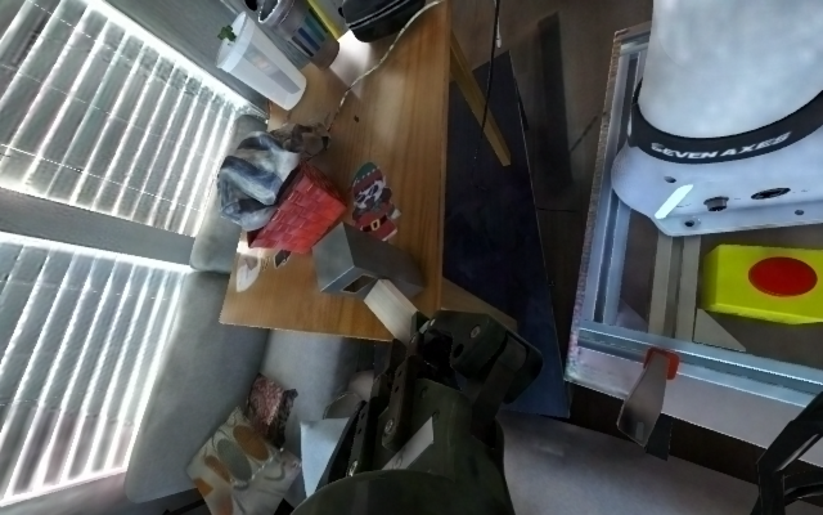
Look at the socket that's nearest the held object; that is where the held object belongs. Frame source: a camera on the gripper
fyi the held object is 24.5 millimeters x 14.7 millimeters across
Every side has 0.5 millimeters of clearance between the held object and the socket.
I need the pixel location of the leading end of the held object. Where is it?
(375, 289)
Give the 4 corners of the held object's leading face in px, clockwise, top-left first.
(378, 278), (388, 279), (373, 300), (363, 300)
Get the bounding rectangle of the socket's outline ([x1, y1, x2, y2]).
[341, 274, 375, 292]
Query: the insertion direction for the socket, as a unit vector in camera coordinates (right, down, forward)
[-0.33, -0.81, 0.48]
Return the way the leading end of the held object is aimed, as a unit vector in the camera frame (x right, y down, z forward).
[-0.67, -0.60, 0.43]
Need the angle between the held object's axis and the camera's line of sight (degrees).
64
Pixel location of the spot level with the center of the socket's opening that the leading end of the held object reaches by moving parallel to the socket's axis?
(374, 283)
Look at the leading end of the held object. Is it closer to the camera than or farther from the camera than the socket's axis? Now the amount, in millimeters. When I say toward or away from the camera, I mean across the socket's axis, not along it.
Unclear from this view: probably between 3 mm farther and 13 mm farther. A closer look or another angle would help.
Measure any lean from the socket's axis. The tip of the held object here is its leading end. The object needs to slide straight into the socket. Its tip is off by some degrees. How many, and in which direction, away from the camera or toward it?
5 degrees, away from the camera.
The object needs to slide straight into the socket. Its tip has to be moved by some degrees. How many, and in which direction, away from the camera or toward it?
5 degrees, toward the camera.
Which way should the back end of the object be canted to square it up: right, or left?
It should be canted left.
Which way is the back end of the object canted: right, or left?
It's canted right.
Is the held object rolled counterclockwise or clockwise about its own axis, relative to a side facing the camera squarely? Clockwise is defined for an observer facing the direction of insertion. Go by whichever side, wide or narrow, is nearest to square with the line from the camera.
counterclockwise
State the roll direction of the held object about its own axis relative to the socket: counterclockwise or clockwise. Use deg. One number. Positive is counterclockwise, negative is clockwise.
0
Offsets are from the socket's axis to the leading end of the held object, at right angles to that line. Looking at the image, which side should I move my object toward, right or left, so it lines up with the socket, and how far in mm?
Left, 12 mm
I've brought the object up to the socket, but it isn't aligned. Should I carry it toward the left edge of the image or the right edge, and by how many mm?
The left edge, 12 mm
